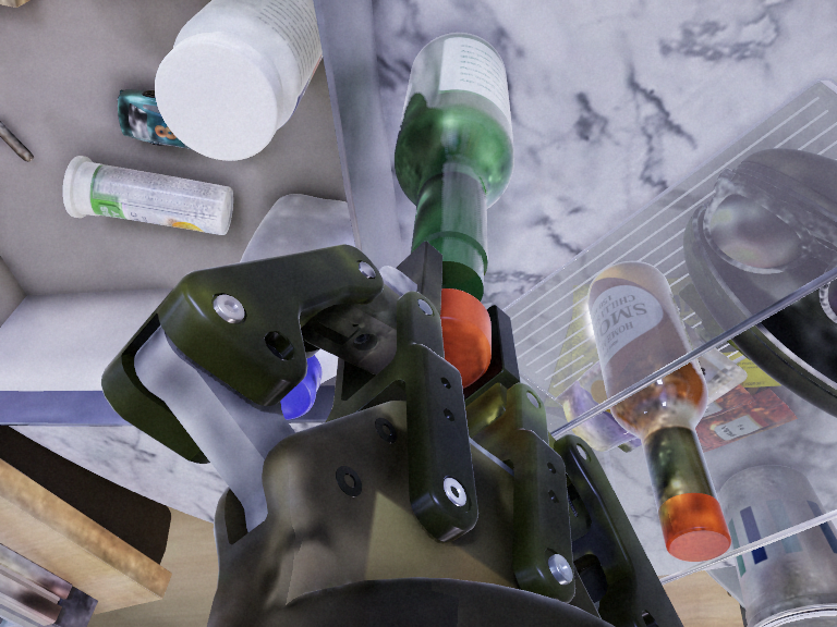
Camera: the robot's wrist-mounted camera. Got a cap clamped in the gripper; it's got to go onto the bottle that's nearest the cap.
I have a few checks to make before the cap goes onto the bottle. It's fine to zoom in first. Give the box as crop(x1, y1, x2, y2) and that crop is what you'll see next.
crop(340, 210, 520, 390)
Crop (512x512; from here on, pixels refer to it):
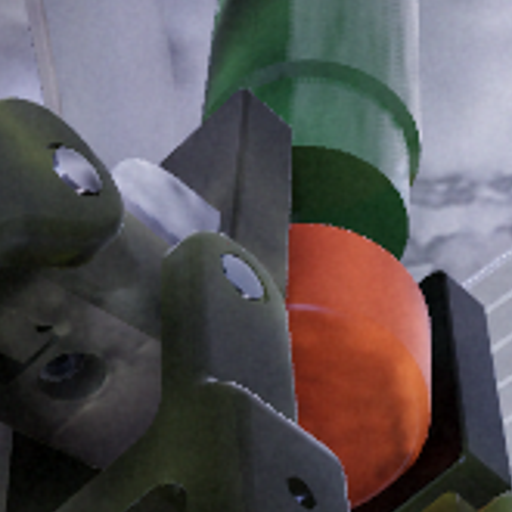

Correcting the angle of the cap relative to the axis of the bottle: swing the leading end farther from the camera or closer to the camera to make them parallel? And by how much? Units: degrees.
Closer, 8°

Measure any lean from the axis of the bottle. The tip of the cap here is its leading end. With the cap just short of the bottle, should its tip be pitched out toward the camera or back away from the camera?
Out toward the camera

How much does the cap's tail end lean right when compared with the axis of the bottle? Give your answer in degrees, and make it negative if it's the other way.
-2

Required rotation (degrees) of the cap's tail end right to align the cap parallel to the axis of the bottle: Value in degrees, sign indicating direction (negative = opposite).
2

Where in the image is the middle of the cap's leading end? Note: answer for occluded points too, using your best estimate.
[303, 329]

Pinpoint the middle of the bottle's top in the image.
[305, 229]

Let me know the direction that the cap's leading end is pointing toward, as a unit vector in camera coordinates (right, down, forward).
[0.09, -0.54, 0.84]

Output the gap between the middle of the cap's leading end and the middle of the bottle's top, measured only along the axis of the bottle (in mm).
16 mm

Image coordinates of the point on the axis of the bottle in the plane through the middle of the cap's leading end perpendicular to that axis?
[300, 328]

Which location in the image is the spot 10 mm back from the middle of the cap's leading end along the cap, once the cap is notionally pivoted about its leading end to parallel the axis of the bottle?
[300, 397]

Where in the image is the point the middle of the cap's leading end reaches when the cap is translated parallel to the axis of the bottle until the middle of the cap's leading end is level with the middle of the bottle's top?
[308, 230]
